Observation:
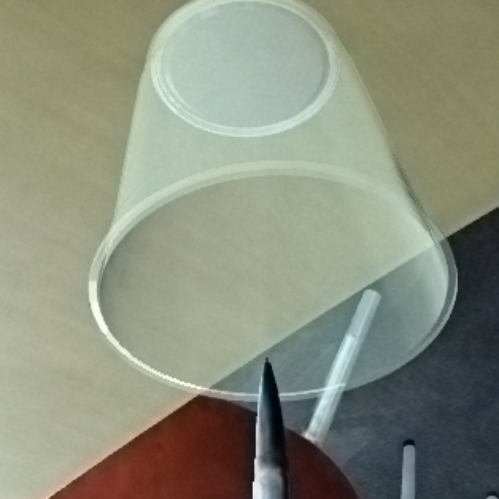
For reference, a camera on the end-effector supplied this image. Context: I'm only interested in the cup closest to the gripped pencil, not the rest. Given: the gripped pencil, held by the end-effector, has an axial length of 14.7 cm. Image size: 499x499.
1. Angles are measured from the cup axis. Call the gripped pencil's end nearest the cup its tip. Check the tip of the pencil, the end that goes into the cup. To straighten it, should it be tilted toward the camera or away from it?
Away from it
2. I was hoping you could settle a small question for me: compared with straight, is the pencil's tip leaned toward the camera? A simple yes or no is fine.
Yes
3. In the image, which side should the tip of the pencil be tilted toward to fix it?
Left
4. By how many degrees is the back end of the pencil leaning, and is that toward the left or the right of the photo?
3°, toward the left.
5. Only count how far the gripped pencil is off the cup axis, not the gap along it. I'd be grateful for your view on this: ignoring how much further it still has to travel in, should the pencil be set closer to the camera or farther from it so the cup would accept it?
farther
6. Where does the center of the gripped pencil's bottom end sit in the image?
(266, 358)
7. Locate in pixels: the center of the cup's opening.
(275, 302)
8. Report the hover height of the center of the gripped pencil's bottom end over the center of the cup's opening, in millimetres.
22.9 mm
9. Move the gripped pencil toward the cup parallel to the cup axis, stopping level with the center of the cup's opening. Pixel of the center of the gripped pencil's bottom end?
(259, 287)
